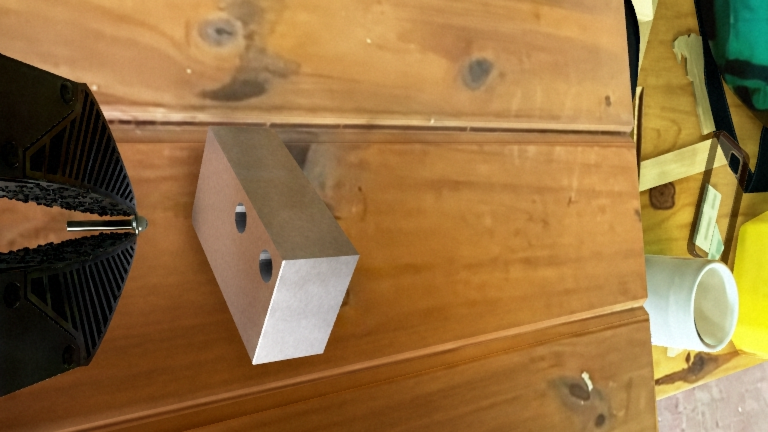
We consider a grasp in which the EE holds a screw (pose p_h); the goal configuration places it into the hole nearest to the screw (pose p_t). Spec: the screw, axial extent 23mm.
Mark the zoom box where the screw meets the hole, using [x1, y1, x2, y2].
[0, 92, 340, 432]
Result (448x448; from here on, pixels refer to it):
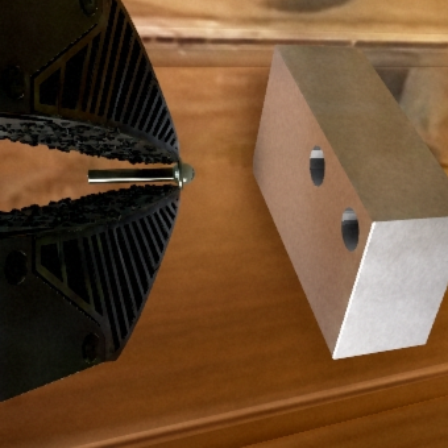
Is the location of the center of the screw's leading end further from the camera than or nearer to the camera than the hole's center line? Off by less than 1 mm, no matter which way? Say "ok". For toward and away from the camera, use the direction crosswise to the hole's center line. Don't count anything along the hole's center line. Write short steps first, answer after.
Leading end at (195, 173), hole at (317, 166)
Gap along the axis ≈ 33.1 mm
Pushed straight in, it lands at (327, 168)
Its miss has a component of 10.5 px nearer to the camera
Scale that way ≈ 1.41 px/mm
Offset = 10.5 / 1.41 = 7.4 mm
Answer: Nearer
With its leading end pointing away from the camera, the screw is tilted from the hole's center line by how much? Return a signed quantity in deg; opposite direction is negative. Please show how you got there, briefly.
If it were straight, the screw would be seen about 77° from end-on
It's seen about 89° from end-on
Its rear end leans 89 - 77 = 12° further from the camera, so its leading end points nearer to the camera
Answer: -12
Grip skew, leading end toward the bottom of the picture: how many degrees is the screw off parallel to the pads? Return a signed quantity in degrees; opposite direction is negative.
-2
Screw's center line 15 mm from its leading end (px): (125, 175)
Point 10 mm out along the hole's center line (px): (280, 167)
